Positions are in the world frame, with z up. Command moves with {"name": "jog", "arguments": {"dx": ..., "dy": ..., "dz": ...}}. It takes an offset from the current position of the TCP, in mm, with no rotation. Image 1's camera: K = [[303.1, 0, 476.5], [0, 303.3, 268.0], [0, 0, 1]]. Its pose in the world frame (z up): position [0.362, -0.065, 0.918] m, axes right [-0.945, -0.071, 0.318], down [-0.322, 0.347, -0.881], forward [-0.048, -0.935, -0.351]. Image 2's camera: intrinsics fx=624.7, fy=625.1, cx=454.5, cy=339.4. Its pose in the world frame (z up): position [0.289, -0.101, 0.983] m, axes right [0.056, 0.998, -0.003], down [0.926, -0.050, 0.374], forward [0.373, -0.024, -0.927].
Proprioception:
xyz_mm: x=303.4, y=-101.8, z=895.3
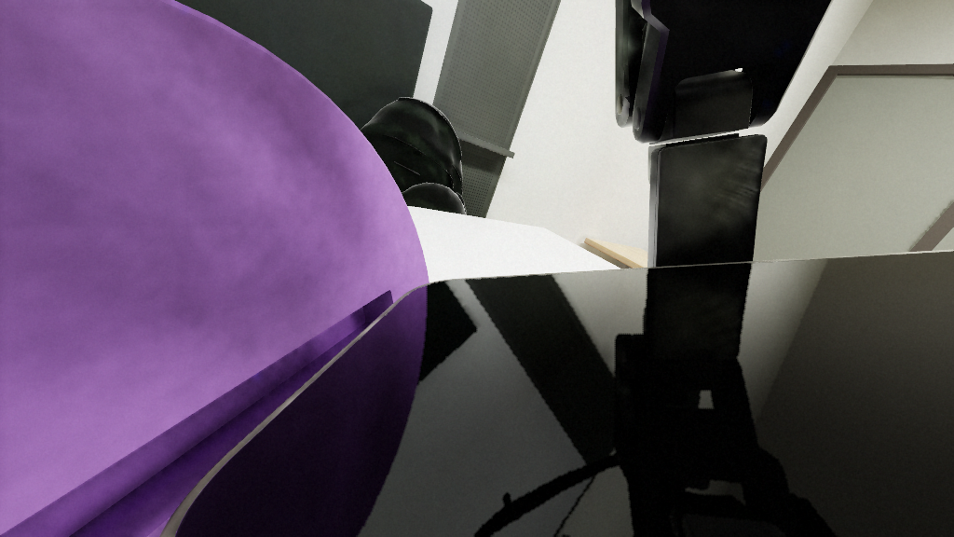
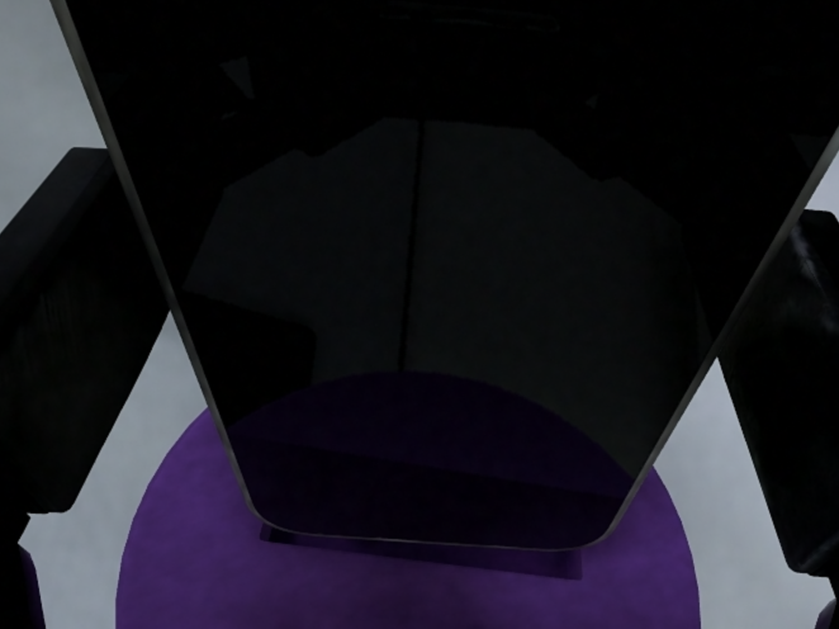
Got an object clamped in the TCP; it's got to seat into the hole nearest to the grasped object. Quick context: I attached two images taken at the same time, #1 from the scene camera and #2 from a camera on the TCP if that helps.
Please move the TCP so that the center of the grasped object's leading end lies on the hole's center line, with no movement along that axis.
{"name": "jog", "arguments": {"dx": -1.4, "dy": 0.2, "dz": -2.8}}
